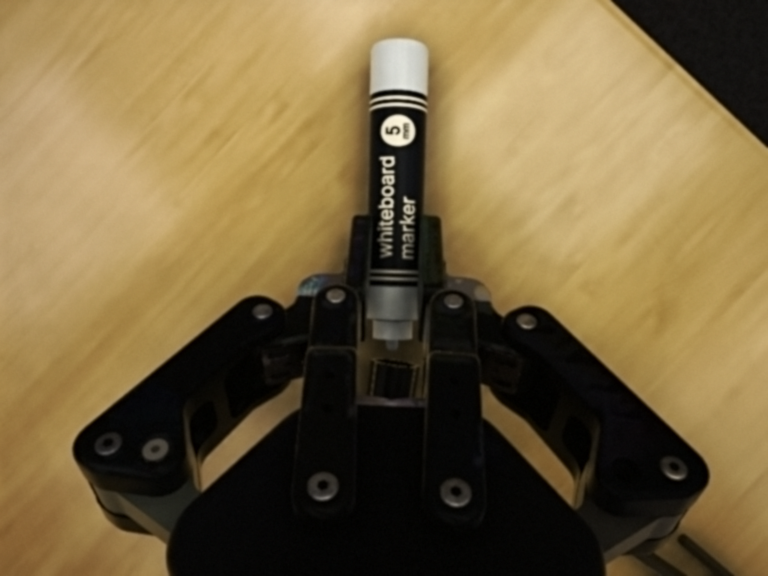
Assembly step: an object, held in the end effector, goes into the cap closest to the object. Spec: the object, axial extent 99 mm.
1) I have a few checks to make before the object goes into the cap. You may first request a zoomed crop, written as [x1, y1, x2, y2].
[290, 150, 520, 380]
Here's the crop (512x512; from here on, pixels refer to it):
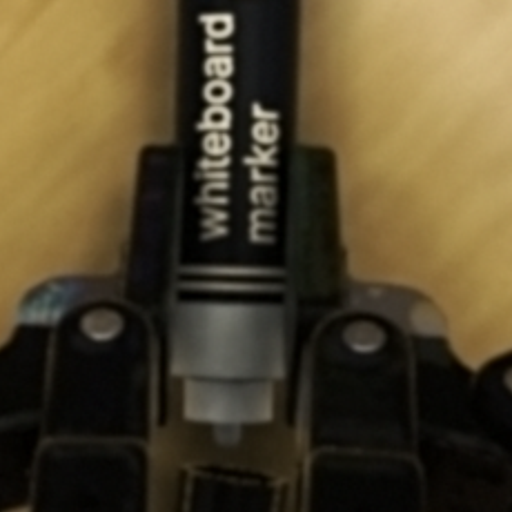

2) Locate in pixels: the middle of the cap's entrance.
[234, 473]

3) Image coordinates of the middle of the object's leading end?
[227, 447]

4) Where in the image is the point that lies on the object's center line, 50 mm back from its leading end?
[235, 108]

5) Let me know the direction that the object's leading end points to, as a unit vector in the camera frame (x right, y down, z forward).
[-0.03, 1.00, 0.01]

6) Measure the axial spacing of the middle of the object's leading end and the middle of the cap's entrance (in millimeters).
3.9 mm

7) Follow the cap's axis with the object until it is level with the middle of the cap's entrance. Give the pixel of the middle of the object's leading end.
[223, 473]

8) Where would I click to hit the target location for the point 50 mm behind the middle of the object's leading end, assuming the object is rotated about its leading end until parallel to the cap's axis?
[274, 111]

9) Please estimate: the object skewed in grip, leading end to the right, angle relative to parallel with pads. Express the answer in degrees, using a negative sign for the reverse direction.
1

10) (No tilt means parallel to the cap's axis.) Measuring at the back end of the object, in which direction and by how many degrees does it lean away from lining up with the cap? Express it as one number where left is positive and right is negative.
+7°

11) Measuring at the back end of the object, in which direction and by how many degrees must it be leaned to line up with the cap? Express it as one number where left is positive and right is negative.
-7°

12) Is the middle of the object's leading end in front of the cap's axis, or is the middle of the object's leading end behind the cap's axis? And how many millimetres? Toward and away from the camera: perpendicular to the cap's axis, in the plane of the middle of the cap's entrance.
Can't tell exactly from this view: probably between 11.0 mm in front and 0.0 mm. A closer look or another angle would help.
